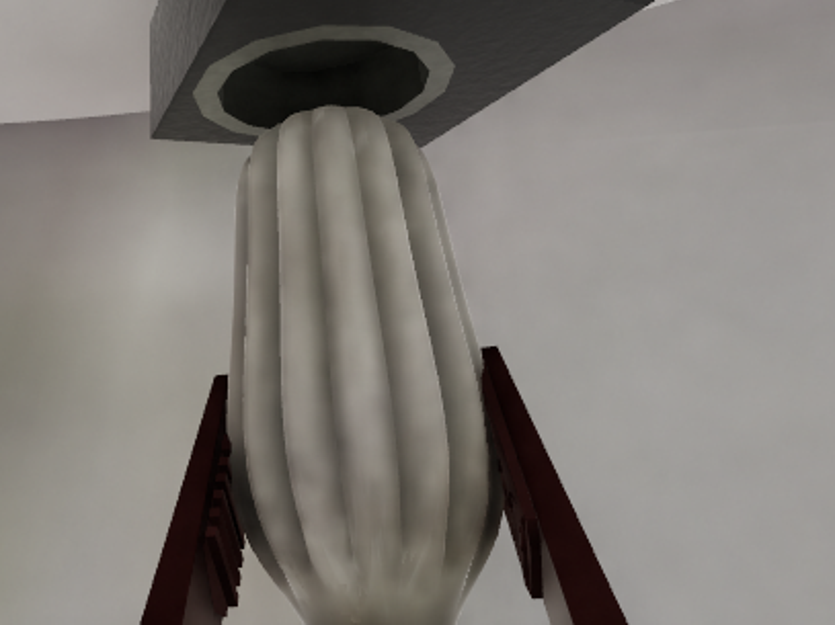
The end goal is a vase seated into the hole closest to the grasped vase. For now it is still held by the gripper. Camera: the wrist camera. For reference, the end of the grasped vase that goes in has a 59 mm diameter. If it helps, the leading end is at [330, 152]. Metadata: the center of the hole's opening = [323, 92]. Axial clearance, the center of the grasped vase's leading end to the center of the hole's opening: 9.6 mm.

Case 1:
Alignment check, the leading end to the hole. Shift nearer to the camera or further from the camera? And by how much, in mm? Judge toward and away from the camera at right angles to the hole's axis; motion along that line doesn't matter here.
nearer, 24.4 mm

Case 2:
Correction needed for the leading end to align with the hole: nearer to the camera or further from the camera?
nearer

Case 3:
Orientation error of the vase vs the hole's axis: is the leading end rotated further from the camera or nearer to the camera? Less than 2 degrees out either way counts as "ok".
further

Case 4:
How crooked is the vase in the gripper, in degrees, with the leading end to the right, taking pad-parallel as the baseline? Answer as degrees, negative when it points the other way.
0

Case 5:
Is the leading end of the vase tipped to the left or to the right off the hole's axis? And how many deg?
0 degrees

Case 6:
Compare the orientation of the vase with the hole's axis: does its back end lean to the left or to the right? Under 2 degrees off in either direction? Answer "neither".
neither
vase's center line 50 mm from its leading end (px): [346, 302]
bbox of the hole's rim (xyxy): [217, 40, 427, 131]
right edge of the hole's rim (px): [429, 79]
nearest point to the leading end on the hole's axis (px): [326, 123]
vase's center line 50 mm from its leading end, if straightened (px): [349, 317]
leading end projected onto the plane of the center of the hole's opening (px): [326, 124]
